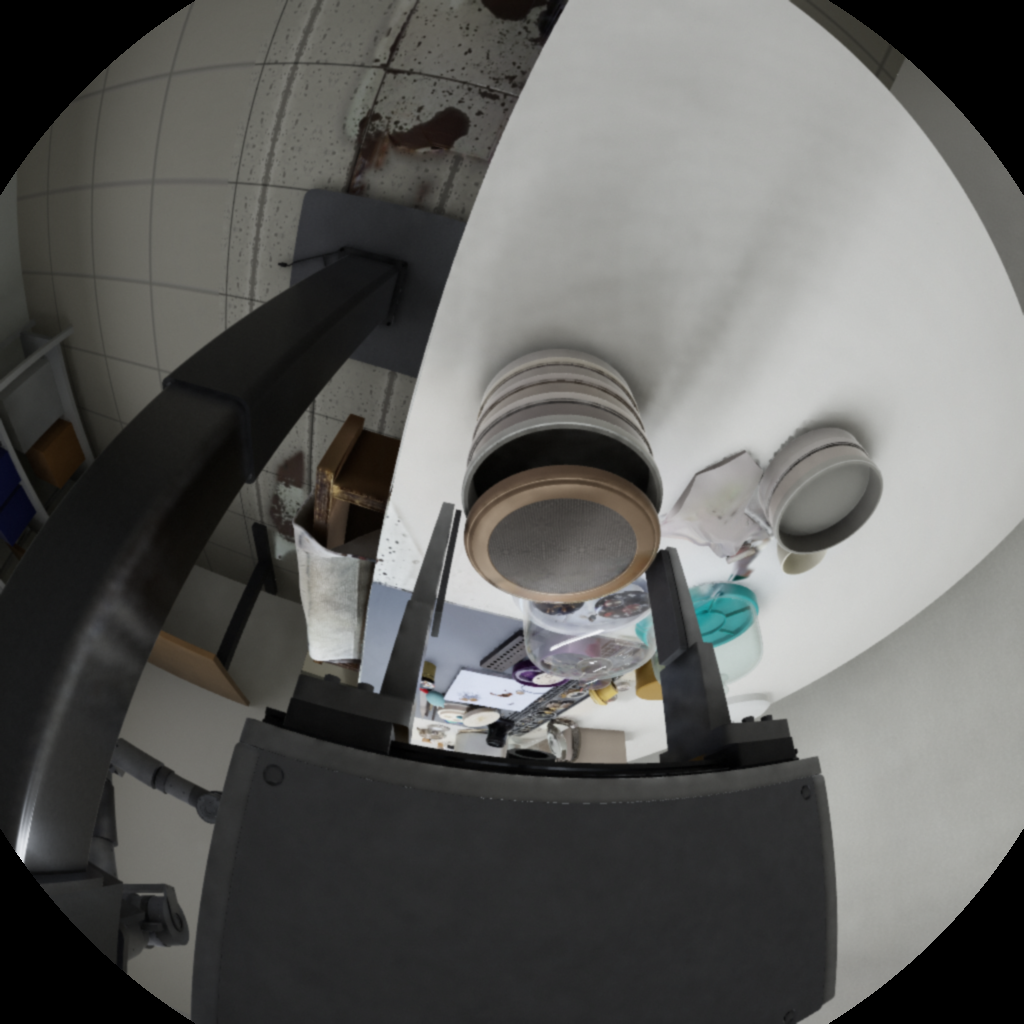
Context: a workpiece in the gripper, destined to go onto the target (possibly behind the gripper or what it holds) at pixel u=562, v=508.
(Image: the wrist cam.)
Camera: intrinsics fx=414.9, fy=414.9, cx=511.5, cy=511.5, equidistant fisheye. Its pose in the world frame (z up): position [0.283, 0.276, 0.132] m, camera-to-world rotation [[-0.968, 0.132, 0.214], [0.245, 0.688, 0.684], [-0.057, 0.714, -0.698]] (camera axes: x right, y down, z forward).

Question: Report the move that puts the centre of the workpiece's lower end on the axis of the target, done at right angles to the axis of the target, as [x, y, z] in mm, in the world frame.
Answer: [-2.7, -15.9, 0.0]
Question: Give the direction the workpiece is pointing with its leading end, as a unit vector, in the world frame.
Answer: [0.00, 0.00, -1.00]
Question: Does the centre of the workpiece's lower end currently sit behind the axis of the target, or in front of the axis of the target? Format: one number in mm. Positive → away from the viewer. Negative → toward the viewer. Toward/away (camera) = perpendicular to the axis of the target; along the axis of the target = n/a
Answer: 16.1
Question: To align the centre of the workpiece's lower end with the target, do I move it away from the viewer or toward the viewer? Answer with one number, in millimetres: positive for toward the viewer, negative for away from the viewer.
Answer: 16.1
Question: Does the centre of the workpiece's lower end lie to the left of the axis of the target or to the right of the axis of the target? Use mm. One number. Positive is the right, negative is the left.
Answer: -0.6
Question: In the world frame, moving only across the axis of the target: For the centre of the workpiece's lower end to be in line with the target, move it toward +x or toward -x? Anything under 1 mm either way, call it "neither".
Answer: -x
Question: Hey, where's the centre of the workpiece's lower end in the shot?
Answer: (562, 541)
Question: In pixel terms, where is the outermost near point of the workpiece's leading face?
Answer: (559, 464)
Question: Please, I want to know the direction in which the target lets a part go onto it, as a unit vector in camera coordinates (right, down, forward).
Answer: [0.06, -0.71, 0.70]
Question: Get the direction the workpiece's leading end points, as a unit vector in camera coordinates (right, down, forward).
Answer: [0.05, -0.71, 0.70]
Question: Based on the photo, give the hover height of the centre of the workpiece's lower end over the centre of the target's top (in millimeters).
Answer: 0.9
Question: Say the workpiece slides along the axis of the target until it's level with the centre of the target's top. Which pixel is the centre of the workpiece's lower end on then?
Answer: (562, 539)
